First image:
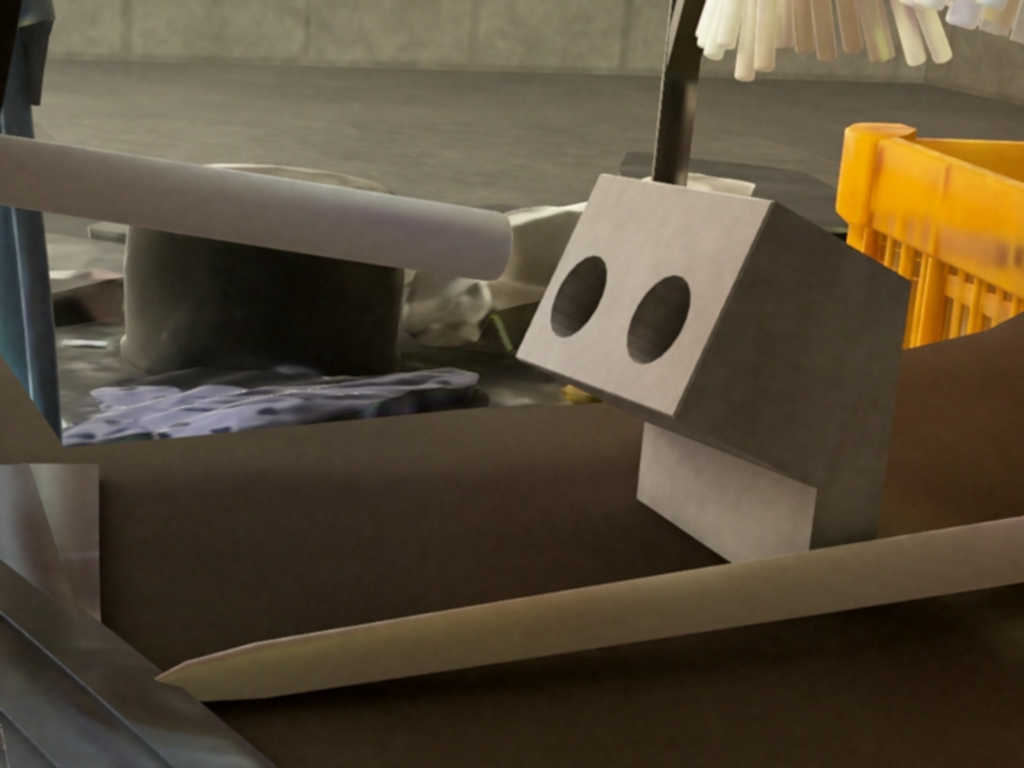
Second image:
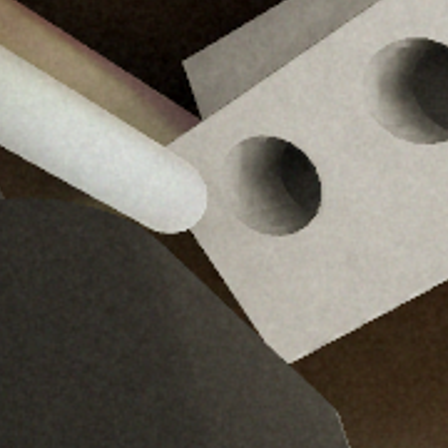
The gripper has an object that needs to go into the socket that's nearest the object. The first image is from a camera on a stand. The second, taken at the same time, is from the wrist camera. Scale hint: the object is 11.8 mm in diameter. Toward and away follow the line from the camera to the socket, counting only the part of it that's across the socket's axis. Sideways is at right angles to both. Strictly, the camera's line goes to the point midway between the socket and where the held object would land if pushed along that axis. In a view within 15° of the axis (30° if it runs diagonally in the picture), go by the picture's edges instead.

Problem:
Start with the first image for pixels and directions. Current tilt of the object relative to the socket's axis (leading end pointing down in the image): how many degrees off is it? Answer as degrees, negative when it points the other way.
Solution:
-18
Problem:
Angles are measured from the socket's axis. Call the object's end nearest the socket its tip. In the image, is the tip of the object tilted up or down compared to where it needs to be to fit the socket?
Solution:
up
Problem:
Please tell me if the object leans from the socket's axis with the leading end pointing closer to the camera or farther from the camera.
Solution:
closer
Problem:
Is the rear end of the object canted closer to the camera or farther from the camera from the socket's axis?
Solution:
farther
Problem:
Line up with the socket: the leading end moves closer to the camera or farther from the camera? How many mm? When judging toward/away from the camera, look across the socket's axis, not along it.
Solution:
farther, 1.9 mm
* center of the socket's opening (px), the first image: [658, 319]
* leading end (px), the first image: [504, 248]
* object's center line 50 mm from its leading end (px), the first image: [207, 202]
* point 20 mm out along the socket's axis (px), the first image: [569, 273]
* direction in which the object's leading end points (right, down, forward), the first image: [0.94, 0.13, 0.30]
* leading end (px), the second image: [174, 198]
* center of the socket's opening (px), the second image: [269, 185]
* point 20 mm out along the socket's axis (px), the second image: [224, 194]
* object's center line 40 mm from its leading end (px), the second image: [44, 121]
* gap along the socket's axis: 34.0 mm
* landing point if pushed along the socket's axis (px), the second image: [255, 182]
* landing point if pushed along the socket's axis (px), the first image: [659, 329]
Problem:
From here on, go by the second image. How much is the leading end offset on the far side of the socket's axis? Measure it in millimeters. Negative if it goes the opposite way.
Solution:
2.1
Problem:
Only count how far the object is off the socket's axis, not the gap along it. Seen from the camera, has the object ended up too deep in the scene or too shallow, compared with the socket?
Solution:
Too deep
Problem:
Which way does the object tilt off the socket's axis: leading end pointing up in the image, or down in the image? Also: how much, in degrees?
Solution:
down, 19°
